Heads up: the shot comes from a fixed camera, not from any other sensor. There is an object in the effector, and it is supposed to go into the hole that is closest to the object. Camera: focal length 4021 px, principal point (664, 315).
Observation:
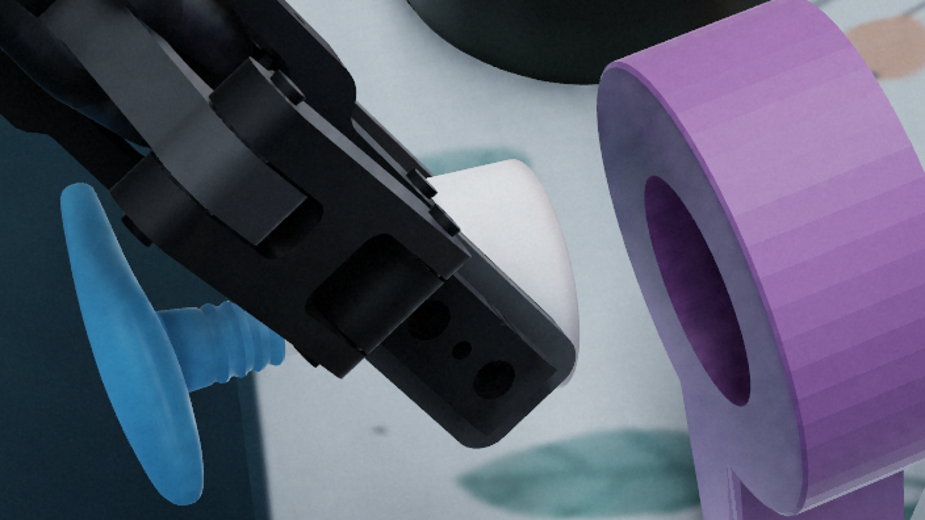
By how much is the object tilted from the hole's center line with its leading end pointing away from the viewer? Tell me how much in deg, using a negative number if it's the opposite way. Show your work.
If it were straight, the object would be seen about 79° from end-on
It's seen about 72° from end-on
Its rear end leans 79 - 72 = 7° toward the viewer, so its leading end points away from the viewer
So: 7
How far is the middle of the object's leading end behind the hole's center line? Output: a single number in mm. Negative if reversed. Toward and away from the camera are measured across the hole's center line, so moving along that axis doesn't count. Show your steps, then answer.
Leading end at (538, 273), hole at (696, 291)
Gap along the axis ≈ 21.1 mm
Pushed straight in, it lands at (664, 222)
Its miss has a component of 4.2 px away from the viewer
Scale that way ≈ 1.5 px/mm
Offset = 4.2 / 1.5 = 2.8 mm
So: 2.8
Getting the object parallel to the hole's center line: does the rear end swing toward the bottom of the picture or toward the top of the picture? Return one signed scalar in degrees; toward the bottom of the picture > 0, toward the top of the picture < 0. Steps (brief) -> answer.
Leading end at (538, 273)
50 mm back along its center line: (220, 343)
If it were straight, that would be at (230, 395)
The difference has a component of 50.9 px toward the top of the picture
At about 6.78 px/mm, that's 50.9 / 6.78 = 7.5 mm
Its rear end leans asin(7.5 / 50) = 9° that way, so its leading end points toward the bottom of the picture
So: 9
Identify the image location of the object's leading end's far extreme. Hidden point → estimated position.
(505, 285)
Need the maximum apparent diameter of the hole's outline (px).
248 px
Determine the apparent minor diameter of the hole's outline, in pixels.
56 px
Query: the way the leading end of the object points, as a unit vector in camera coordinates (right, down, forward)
[0.92, -0.21, 0.33]
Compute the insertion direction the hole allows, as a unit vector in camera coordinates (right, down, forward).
[0.90, -0.37, 0.22]
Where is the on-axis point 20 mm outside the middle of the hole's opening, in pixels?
(576, 339)
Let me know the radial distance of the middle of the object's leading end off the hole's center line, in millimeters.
11.8 mm
